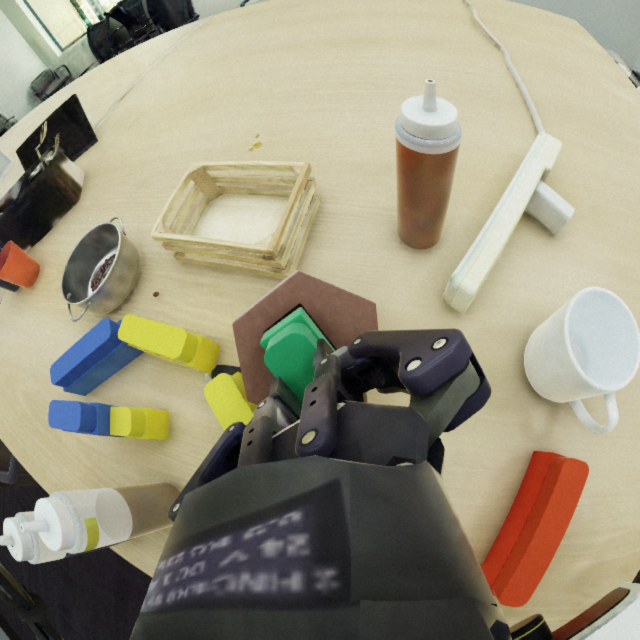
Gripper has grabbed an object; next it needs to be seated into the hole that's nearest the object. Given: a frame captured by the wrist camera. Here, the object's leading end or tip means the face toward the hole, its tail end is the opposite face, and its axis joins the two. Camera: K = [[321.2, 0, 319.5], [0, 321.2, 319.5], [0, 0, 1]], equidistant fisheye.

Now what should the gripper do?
Tilt the object's tail end 4.8 deg right and 4.0 deg towards the camera, pivoting on its leading end. Then guide it straight in.
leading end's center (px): (310, 357)
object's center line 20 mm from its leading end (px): (311, 369)
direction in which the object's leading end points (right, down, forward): [-0.04, -0.26, 0.97]
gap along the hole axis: 9 mm
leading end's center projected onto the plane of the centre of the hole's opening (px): (309, 353)
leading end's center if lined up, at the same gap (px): (311, 357)
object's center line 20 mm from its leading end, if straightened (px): (313, 366)
